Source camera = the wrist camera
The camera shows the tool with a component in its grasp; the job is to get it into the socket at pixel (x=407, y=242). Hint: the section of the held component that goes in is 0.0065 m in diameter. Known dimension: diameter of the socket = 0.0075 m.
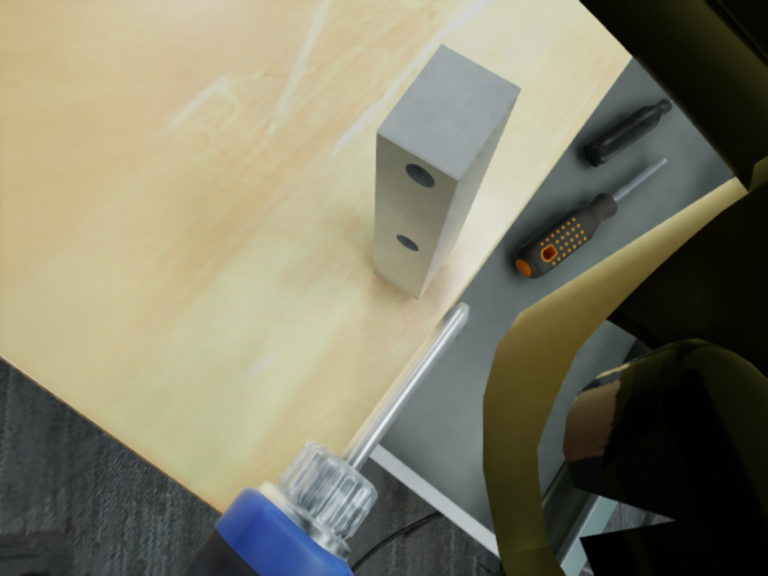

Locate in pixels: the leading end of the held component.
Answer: (465, 305)
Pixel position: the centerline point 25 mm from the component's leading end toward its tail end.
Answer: (416, 370)
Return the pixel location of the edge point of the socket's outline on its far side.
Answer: (405, 247)
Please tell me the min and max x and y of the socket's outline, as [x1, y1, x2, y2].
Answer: [396, 234, 418, 251]
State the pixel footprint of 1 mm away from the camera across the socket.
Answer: 1.2
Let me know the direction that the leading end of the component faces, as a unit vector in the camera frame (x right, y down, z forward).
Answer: [0.60, -0.73, 0.32]
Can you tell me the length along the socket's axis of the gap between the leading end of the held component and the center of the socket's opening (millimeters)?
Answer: 3
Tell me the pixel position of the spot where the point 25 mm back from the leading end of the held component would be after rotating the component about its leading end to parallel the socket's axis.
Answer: (421, 375)
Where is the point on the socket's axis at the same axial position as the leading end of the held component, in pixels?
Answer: (401, 251)
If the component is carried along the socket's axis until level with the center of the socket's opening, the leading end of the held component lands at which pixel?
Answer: (470, 296)
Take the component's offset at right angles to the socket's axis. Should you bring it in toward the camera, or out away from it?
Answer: In toward the camera
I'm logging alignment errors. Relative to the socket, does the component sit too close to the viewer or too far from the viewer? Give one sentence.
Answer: It sits too far from the viewer.
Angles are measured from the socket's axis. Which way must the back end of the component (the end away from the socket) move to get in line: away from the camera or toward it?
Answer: Away from the camera
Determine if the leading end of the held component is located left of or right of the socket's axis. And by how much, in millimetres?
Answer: 24 mm right
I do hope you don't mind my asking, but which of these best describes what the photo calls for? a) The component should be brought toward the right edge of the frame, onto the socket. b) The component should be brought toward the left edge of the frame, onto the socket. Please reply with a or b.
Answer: b
